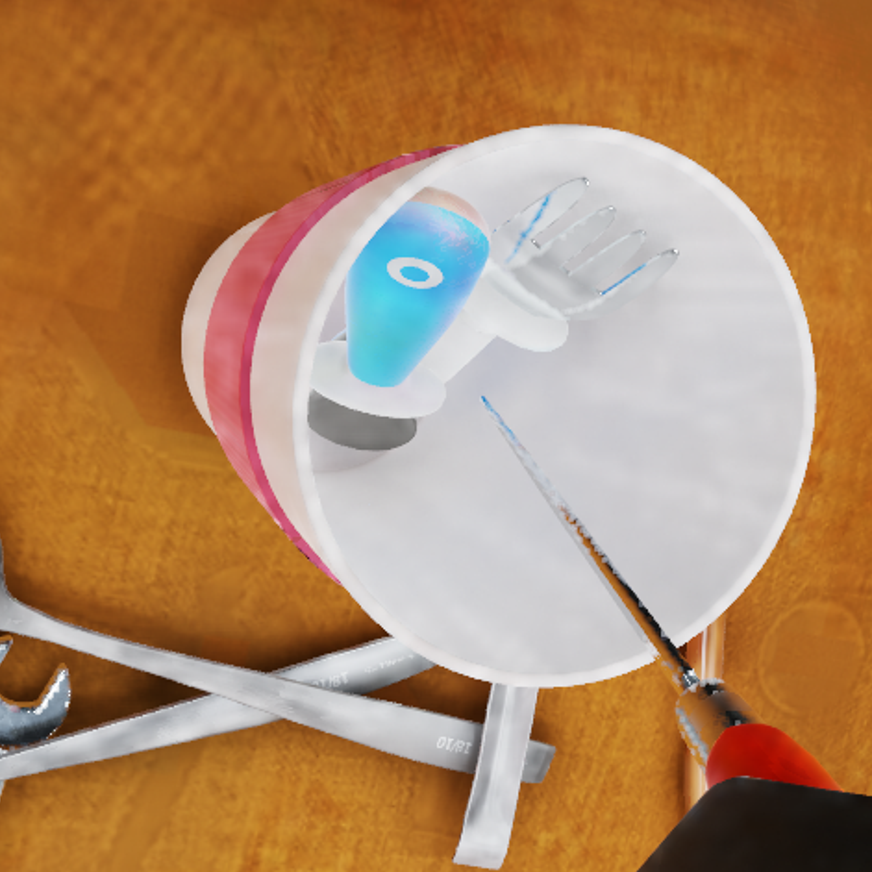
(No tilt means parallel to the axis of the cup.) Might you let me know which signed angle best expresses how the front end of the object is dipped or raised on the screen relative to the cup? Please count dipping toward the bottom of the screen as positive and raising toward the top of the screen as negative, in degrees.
-10°
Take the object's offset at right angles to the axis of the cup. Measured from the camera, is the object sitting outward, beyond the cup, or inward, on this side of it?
Inward
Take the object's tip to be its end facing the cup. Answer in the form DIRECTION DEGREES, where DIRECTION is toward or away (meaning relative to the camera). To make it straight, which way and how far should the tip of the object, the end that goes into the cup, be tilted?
toward 8
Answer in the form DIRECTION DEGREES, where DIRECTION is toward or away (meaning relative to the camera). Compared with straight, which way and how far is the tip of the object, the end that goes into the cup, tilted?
away 8
